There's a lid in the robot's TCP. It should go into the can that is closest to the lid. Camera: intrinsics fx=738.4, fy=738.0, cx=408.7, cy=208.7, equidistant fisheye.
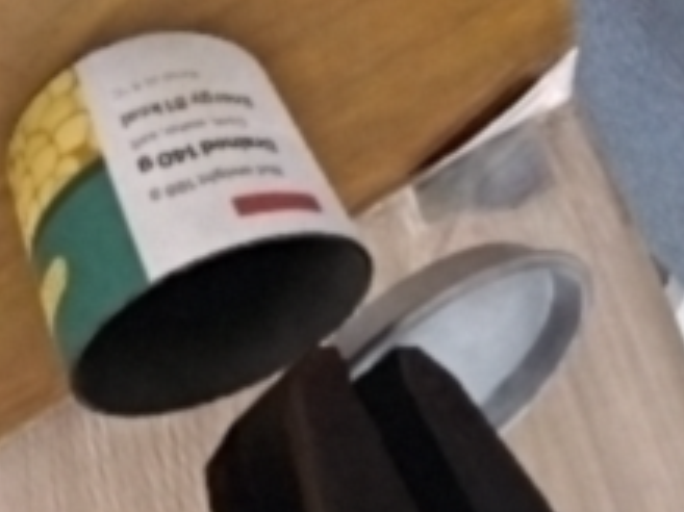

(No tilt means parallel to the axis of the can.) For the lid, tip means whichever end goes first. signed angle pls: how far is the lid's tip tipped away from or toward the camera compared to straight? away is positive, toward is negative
+12.0°
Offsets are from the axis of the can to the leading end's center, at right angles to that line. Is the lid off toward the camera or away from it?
toward
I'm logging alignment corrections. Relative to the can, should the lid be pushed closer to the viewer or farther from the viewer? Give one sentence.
It should be pushed farther from the viewer.
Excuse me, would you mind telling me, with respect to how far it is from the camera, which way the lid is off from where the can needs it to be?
Too near the camera
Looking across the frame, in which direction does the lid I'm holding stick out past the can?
To the right.
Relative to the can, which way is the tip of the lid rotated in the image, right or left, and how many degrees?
Left, 6.1 degrees
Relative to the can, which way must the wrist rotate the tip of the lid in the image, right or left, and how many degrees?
Right, 6.1 degrees
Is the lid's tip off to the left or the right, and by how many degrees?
The left, 6.1°
